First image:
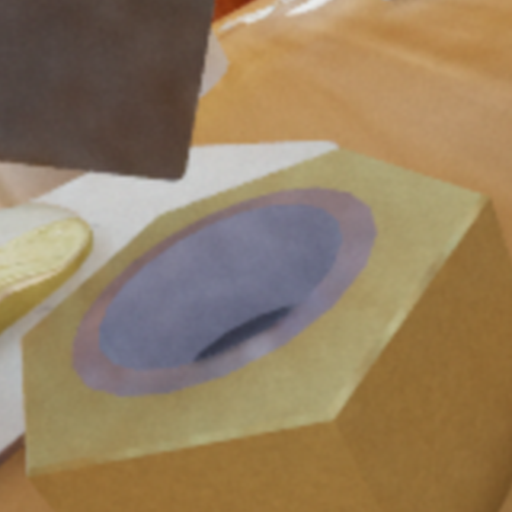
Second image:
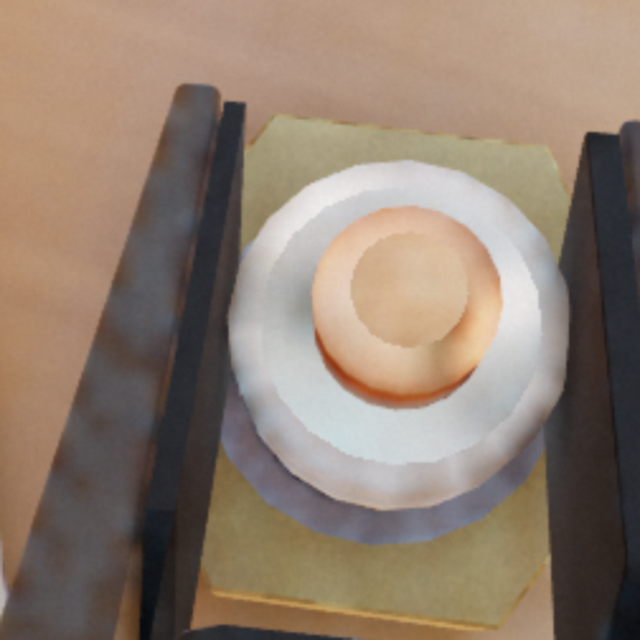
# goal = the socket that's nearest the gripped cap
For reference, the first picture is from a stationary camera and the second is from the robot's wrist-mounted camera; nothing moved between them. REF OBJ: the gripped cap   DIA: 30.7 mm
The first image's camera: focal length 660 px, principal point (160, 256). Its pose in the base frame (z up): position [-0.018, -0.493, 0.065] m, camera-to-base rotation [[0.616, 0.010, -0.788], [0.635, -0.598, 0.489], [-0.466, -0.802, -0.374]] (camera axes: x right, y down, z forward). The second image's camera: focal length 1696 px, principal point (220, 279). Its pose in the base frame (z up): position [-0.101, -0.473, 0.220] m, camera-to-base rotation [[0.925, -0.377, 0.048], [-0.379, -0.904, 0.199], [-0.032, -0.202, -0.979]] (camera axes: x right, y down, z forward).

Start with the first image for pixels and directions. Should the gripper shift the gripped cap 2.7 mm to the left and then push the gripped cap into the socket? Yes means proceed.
No. That move goes the wrong way. Move the gripped cap 2.7 mm to the right. Then guide it straight in.
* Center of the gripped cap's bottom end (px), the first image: (105, 131)
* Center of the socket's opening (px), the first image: (213, 277)
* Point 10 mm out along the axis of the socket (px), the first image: (176, 211)
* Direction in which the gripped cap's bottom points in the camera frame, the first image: [0.49, 0.80, 0.35]
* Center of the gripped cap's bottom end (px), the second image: (391, 354)
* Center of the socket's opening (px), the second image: (382, 362)
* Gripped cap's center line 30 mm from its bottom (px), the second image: (405, 302)
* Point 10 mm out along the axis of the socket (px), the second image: (388, 348)
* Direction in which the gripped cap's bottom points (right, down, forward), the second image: [0.06, 0.19, 0.98]
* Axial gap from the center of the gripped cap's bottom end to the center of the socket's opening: 22.5 mm
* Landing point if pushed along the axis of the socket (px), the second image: (378, 385)
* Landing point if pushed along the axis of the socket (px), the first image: (194, 288)
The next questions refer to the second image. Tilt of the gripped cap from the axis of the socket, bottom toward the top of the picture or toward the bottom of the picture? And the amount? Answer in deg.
Up, 1°
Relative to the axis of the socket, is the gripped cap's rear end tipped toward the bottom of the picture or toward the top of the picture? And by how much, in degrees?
Down, 1°
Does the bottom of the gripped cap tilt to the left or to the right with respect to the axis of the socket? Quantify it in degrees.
Right, 2°
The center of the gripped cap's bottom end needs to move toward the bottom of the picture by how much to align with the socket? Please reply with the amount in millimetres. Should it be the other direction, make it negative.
-2.6
